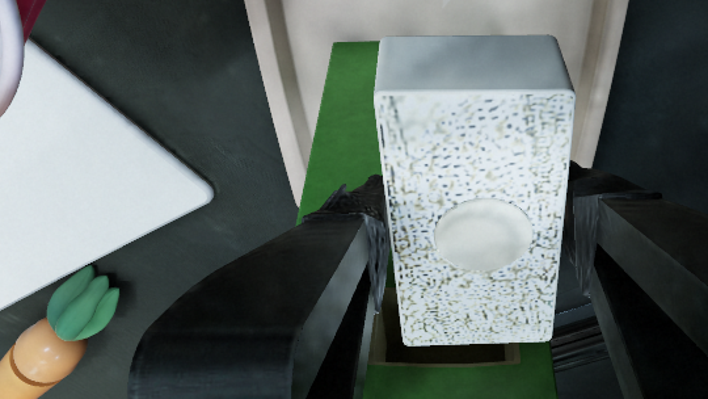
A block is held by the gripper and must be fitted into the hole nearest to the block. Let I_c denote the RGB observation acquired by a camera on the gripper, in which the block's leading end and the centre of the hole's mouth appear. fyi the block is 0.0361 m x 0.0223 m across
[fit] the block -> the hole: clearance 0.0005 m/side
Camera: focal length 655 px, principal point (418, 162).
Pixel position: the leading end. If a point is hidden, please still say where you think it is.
(474, 309)
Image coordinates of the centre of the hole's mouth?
(443, 324)
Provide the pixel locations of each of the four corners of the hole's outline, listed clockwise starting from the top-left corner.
(378, 290), (507, 288), (514, 363), (372, 364)
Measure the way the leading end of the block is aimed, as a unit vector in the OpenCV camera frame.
[0.06, 0.79, 0.62]
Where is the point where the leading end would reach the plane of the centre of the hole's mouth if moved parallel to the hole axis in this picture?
(474, 337)
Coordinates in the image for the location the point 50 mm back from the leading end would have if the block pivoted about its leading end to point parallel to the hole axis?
(477, 169)
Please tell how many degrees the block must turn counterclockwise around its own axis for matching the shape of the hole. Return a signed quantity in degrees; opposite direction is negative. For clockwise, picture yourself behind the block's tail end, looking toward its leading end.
-1
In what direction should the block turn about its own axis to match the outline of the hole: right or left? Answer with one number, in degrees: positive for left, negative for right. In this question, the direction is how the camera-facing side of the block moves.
1
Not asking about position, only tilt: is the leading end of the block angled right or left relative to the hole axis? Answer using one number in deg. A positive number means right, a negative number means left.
1
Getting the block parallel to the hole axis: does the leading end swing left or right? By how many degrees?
Left, 1 deg
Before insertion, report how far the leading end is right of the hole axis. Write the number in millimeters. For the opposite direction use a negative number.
8.3
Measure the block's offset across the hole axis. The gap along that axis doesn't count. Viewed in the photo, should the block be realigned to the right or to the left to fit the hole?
Left
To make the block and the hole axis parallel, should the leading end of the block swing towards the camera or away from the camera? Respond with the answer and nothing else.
Away
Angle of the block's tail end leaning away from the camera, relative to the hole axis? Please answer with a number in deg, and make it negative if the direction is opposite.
6
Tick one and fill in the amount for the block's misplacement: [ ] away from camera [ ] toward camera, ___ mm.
Toward camera, 3.8 mm
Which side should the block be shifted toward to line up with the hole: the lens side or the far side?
the far side
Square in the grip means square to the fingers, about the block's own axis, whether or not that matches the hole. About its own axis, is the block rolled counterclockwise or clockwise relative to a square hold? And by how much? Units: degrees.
Clockwise, 1 deg
